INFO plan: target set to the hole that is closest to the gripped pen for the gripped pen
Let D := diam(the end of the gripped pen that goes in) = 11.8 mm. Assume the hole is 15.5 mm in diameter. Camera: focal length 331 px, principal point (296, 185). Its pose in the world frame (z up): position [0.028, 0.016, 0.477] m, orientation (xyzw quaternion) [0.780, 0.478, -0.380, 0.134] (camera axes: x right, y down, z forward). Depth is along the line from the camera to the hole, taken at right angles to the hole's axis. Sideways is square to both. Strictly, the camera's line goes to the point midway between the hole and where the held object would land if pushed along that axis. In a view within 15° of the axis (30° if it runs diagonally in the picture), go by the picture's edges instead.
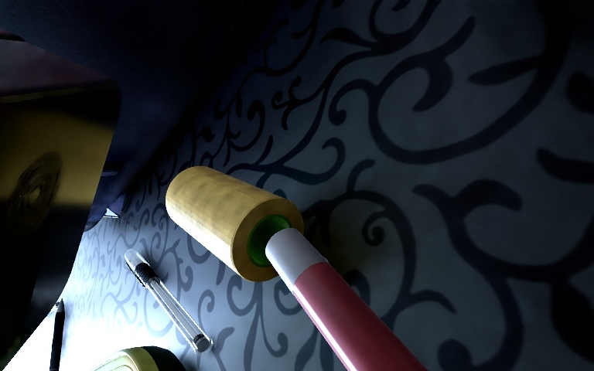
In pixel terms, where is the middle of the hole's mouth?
(271, 240)
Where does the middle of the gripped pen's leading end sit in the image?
(282, 242)
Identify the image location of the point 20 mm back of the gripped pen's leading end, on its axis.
(322, 292)
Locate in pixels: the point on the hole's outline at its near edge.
(254, 231)
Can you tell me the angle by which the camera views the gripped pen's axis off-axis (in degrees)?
48
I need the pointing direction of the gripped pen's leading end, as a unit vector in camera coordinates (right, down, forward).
[-0.51, -0.45, 0.73]
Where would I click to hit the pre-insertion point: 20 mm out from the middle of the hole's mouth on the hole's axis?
(314, 266)
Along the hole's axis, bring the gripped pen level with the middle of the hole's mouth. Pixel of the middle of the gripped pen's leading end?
(261, 230)
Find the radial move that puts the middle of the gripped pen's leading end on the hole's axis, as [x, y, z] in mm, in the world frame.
[2.1, -2.1, -4.8]
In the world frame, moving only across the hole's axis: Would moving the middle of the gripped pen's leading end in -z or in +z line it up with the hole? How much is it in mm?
5 mm -z
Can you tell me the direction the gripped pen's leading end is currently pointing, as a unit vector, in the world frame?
[-0.85, -0.52, -0.06]
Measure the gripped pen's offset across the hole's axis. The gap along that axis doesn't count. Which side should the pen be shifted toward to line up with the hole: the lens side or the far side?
the far side
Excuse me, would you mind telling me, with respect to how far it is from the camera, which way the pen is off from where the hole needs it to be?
Too near the camera
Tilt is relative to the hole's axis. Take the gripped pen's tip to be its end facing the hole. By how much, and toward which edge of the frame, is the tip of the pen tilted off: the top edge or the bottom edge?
15° toward the top edge
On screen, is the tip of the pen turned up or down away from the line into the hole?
up
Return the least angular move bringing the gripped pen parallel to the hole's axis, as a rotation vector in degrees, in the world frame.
[-2, 2, 15]
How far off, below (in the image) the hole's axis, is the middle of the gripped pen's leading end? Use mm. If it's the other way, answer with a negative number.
-1
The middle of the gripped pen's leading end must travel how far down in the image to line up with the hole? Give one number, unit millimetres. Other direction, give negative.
1
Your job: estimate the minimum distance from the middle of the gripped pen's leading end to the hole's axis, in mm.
6
